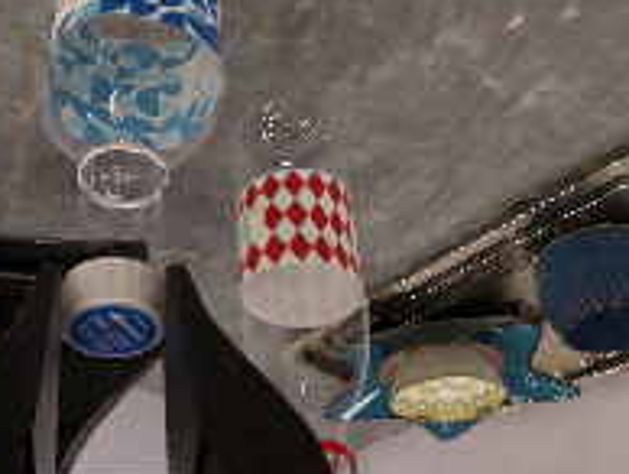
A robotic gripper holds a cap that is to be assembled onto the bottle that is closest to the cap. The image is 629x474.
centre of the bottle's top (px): [119, 215]
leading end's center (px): [113, 289]
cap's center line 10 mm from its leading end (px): [113, 317]
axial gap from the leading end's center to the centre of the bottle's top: 28.3 mm
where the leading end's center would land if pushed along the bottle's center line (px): [119, 214]
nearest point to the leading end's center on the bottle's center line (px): [113, 289]
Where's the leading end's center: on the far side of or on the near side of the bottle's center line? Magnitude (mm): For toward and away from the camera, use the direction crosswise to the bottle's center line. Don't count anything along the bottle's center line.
0.1 mm to the near side
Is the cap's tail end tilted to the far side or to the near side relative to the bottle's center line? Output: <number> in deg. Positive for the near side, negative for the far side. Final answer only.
3.6
